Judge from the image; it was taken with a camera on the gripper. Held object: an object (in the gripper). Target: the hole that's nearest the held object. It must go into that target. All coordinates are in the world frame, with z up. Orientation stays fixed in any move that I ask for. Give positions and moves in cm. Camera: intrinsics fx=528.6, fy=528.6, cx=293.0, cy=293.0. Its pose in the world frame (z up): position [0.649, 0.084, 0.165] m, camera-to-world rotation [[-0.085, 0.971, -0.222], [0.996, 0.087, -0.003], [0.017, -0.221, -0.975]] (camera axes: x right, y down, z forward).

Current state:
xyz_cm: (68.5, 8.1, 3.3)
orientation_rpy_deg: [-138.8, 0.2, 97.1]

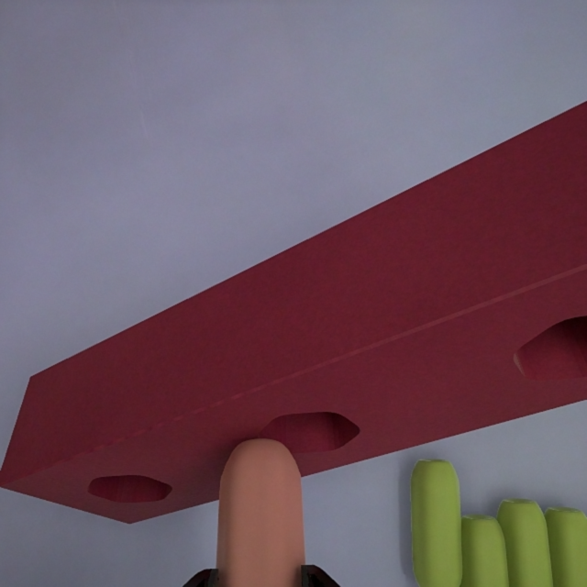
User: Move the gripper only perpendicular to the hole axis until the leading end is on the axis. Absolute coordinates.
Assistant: (68.1, 9.4, 3.8)
